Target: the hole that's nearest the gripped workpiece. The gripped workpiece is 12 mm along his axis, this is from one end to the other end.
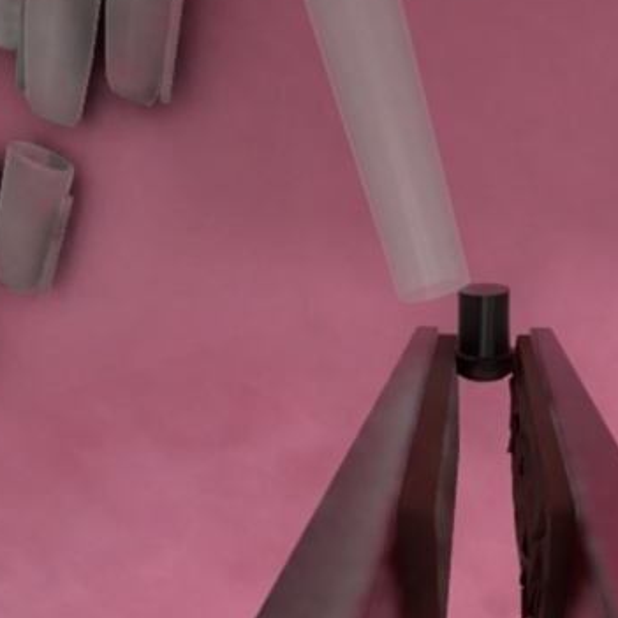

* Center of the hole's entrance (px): (434, 289)
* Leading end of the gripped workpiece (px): (483, 288)
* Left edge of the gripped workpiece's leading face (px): (456, 289)
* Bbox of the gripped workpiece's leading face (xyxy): [456, 282, 510, 295]
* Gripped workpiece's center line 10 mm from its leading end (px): (484, 360)
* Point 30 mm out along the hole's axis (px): (486, 474)
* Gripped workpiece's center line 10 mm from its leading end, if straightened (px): (499, 358)
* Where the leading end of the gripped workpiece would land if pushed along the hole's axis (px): (481, 277)
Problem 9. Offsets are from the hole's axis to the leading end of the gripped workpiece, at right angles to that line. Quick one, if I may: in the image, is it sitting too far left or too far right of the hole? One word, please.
right
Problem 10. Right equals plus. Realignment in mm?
-6.3 mm
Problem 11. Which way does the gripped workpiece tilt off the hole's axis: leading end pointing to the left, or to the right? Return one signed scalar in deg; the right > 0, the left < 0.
13
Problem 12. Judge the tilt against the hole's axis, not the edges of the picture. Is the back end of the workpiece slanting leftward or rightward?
It slants leftward.
